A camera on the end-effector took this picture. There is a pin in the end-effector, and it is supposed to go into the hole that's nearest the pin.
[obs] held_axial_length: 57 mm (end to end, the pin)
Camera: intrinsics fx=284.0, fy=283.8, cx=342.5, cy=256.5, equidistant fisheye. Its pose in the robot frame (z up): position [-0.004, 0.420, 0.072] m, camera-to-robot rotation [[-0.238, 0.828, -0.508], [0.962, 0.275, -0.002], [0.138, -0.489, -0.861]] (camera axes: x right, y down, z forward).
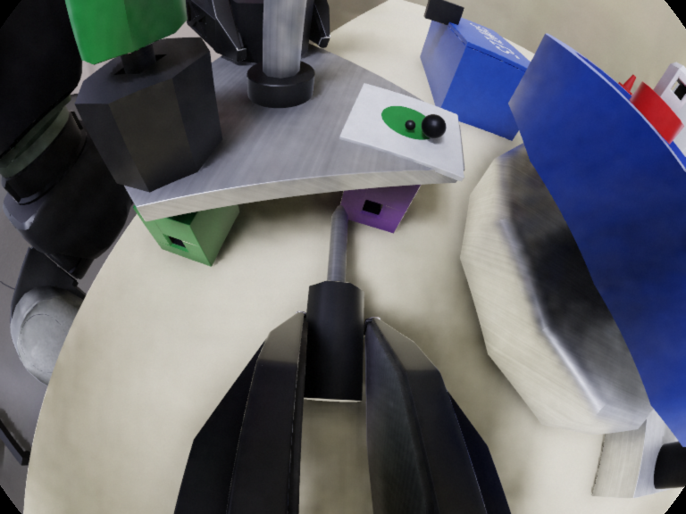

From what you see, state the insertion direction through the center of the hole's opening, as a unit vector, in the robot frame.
[-1.00, 0.00, 0.02]
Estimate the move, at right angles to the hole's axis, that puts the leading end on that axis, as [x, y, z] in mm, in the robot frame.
[-0.1, 10.2, -4.3]
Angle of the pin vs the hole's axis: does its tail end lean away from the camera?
No
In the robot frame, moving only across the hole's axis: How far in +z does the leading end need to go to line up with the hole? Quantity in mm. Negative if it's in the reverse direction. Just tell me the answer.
-4.3
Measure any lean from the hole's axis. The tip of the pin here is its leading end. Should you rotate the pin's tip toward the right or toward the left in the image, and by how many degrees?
Toward the right, 11.4°
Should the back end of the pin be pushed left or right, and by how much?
Left, 11.4°
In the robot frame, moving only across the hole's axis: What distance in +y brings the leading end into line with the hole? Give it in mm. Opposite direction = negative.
10.2
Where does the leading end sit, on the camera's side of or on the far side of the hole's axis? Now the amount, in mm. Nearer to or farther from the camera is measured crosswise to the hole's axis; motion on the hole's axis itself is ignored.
4.3 mm to the camera's side
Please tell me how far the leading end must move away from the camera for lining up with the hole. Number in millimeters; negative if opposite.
4.3
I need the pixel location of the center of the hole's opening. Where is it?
(372, 208)
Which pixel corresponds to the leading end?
(340, 206)
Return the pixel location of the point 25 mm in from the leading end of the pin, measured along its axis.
(336, 277)
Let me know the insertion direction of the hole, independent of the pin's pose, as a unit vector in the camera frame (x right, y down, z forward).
[0.24, -0.84, 0.49]
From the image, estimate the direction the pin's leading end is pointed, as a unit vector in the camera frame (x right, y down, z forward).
[0.04, -0.86, 0.51]
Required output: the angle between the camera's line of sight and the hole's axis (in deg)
49.7
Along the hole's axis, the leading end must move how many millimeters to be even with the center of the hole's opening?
6.5 mm
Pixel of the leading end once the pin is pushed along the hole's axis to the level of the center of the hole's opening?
(345, 192)
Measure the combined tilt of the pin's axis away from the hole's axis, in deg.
11.6
